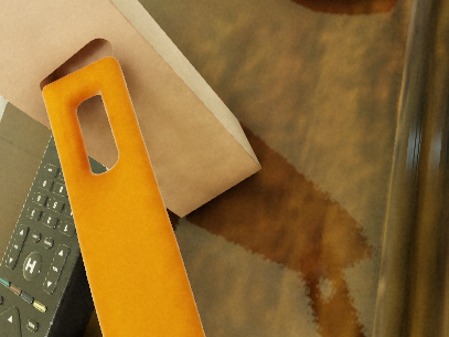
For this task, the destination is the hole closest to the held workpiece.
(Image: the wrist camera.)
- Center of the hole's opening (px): (77, 69)
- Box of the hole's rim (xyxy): [40, 38, 113, 98]

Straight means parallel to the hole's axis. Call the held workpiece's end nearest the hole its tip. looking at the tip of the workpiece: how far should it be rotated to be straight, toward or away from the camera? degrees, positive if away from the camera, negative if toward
+11°

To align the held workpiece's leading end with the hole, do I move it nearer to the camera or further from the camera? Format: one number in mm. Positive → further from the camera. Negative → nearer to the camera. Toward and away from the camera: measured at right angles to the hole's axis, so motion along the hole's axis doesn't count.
0.6
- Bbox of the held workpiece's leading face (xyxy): [41, 52, 116, 94]
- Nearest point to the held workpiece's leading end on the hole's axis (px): (78, 75)
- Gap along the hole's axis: 2.6 mm

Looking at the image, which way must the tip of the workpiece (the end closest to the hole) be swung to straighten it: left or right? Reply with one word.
right

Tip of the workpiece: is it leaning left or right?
Left.

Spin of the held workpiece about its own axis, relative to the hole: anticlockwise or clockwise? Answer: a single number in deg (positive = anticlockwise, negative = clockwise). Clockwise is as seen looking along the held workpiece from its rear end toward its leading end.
-12

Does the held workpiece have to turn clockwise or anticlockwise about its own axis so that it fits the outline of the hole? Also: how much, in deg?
Anticlockwise, 12°
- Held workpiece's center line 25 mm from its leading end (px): (101, 151)
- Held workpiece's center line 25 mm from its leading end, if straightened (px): (95, 139)
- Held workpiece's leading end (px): (79, 73)
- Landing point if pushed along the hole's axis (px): (77, 67)
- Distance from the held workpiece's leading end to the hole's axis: 0.6 mm
